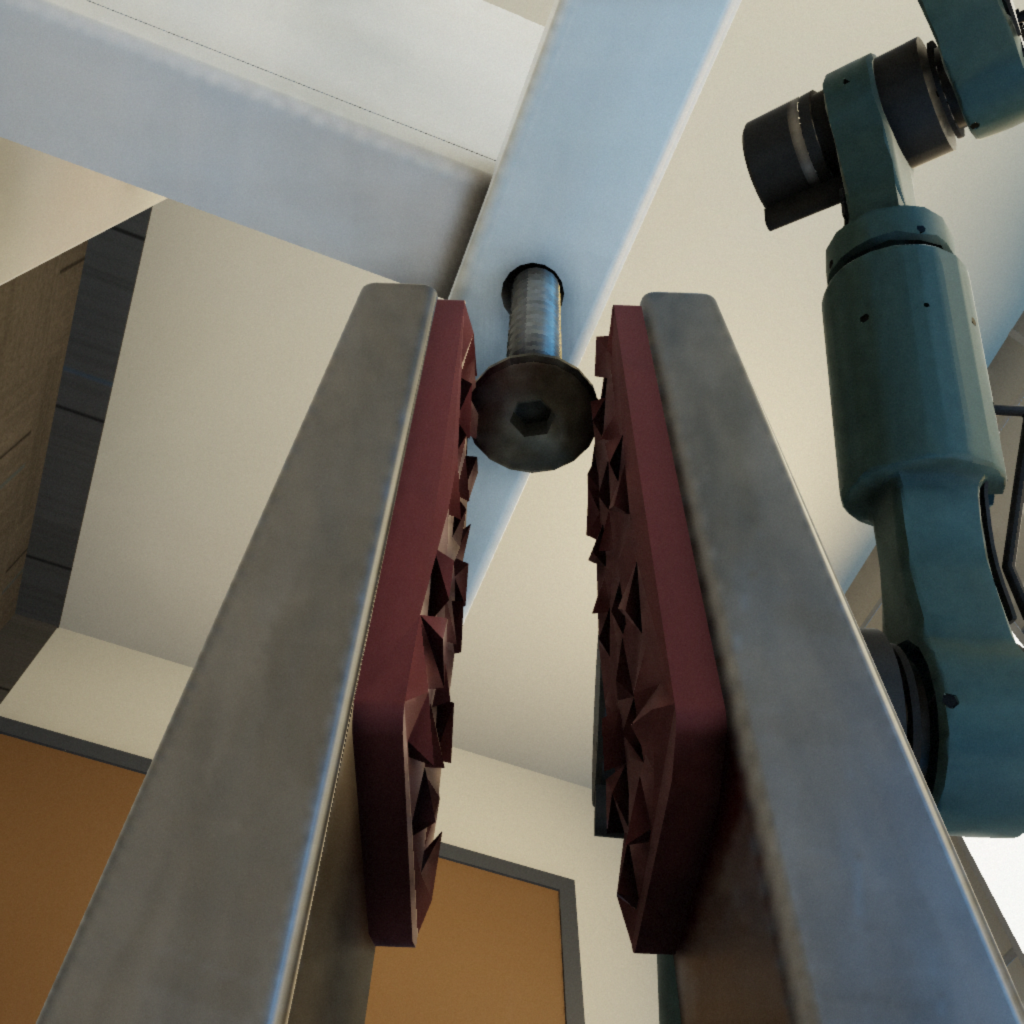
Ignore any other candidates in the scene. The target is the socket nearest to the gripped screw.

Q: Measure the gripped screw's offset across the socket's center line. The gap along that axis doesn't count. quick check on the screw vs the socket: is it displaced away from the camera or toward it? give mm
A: toward the camera, 1.5 mm
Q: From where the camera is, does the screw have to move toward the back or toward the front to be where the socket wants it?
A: back
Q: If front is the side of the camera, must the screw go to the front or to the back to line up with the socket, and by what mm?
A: To the back, 1.5 mm.
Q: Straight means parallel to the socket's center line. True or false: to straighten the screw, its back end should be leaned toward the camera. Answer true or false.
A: true
